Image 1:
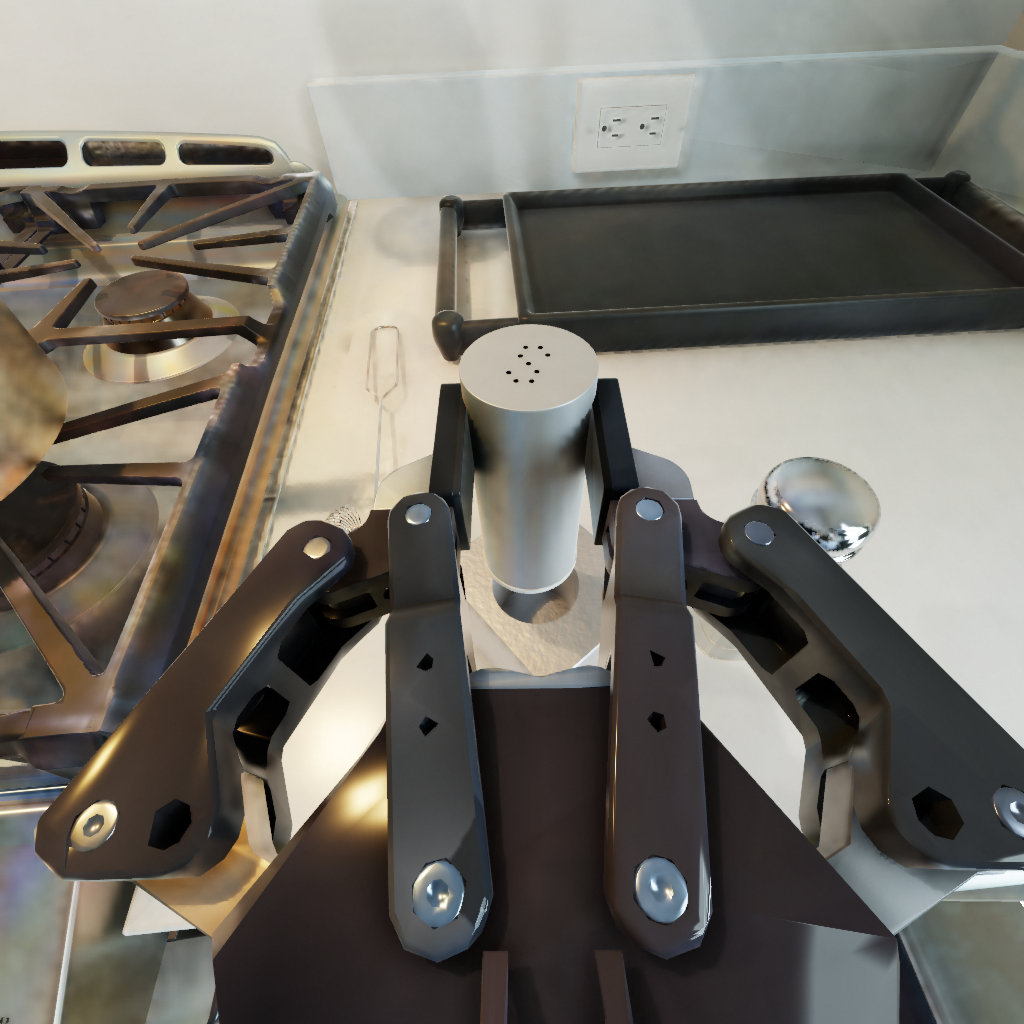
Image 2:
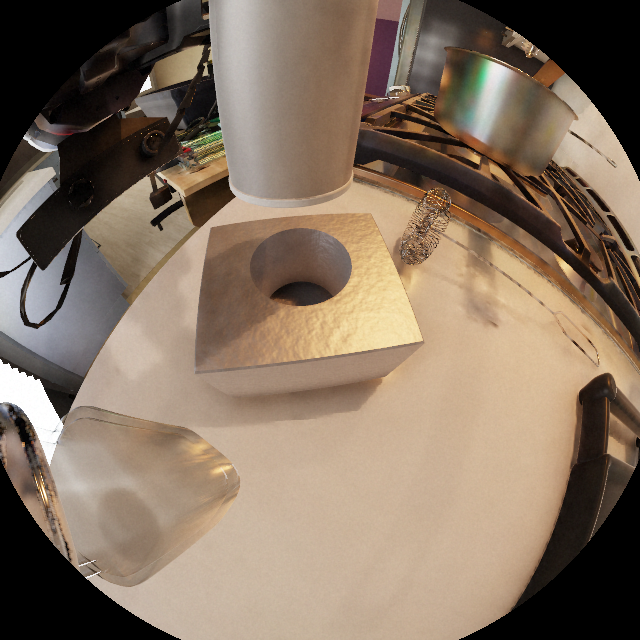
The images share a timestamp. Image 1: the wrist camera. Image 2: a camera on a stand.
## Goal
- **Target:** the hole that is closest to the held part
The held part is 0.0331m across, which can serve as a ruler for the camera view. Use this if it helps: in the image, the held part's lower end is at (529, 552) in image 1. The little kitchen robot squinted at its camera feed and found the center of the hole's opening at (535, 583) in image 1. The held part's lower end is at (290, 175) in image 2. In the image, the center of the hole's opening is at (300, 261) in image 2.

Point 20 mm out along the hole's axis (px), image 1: (536, 557)
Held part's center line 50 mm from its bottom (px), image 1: (529, 455)
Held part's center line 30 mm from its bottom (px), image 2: (290, 65)
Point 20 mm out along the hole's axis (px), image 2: (300, 215)
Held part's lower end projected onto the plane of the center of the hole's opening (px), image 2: (293, 251)
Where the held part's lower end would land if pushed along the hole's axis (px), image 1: (529, 594)
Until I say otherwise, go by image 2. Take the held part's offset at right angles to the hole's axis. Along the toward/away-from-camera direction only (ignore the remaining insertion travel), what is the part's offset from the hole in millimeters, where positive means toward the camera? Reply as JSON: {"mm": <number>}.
{"mm": -5.0}
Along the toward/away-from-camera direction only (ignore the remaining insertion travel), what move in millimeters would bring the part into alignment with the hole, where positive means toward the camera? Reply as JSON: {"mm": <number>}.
{"mm": 5.0}
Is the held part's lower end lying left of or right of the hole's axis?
Left
